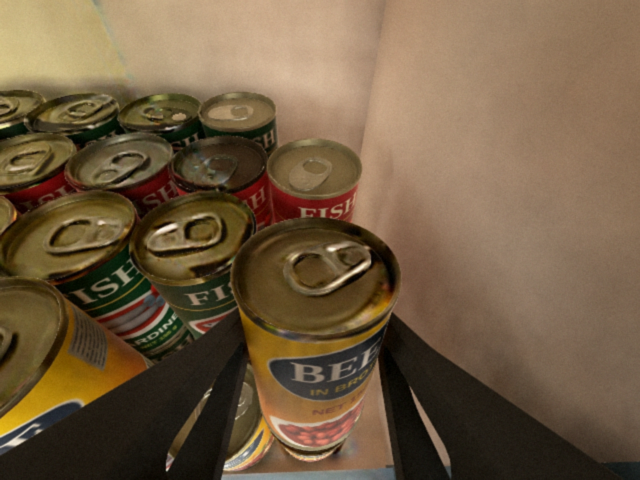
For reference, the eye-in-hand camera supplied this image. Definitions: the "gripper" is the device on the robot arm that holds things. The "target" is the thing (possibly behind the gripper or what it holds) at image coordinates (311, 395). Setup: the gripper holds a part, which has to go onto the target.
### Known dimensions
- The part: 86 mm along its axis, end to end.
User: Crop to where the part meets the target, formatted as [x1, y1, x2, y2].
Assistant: [180, 190, 470, 480]
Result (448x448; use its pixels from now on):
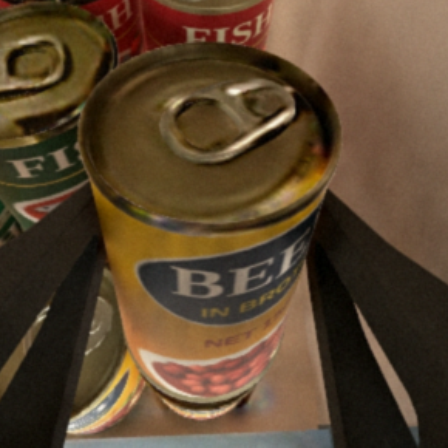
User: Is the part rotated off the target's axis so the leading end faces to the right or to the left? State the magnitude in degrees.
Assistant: 0 degrees
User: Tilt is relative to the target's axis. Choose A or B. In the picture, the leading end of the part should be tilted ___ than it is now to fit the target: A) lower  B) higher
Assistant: B
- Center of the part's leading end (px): (204, 306)
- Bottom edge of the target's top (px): (202, 412)
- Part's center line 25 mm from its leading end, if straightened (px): (205, 285)
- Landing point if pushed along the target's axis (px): (203, 316)
